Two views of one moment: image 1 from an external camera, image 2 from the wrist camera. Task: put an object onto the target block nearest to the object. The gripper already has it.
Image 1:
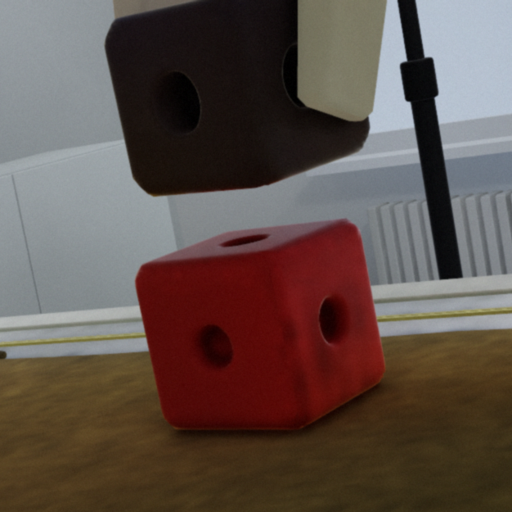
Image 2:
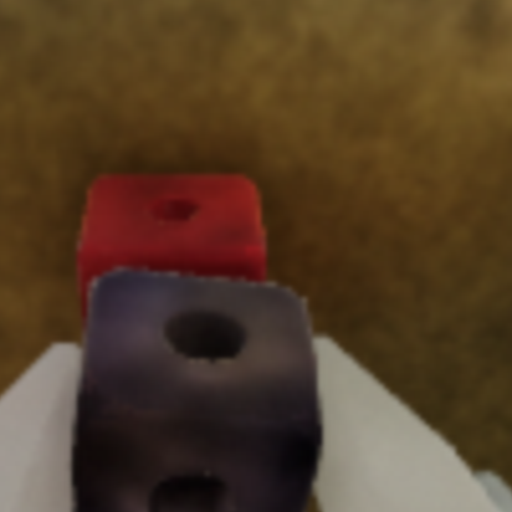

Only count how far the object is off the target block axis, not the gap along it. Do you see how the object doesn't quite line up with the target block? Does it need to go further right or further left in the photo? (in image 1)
It needs to go further left.
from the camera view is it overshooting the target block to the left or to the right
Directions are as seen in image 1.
to the right
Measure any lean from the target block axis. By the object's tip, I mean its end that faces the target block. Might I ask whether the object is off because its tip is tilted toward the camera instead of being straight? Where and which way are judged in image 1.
No
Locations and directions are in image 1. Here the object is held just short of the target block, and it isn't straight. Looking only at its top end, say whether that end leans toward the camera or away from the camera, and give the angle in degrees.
Toward the camera, 2°
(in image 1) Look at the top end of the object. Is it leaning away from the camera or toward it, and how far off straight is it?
Toward the camera, 2 degrees
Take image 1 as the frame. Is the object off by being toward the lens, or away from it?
Away from the lens, 2 mm.
